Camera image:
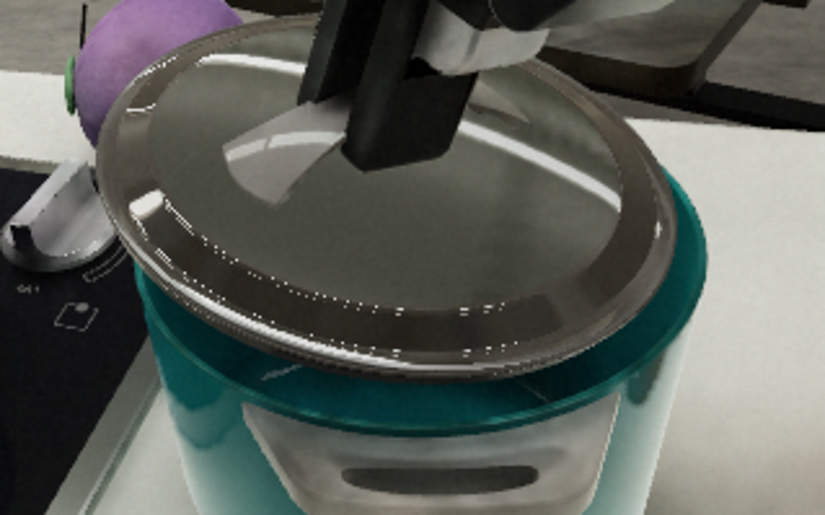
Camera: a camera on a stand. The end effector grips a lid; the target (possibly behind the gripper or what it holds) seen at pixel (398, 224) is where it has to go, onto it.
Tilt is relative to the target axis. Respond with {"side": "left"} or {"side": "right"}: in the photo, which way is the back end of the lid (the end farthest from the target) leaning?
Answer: {"side": "right"}
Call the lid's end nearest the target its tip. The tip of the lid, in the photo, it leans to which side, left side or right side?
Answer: left
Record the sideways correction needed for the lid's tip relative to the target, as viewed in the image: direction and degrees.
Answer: Right, 11°
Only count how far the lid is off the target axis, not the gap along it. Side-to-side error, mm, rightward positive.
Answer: -5.6 mm
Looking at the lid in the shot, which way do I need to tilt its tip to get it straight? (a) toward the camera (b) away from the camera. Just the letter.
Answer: a
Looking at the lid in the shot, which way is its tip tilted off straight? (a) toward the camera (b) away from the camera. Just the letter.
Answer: b
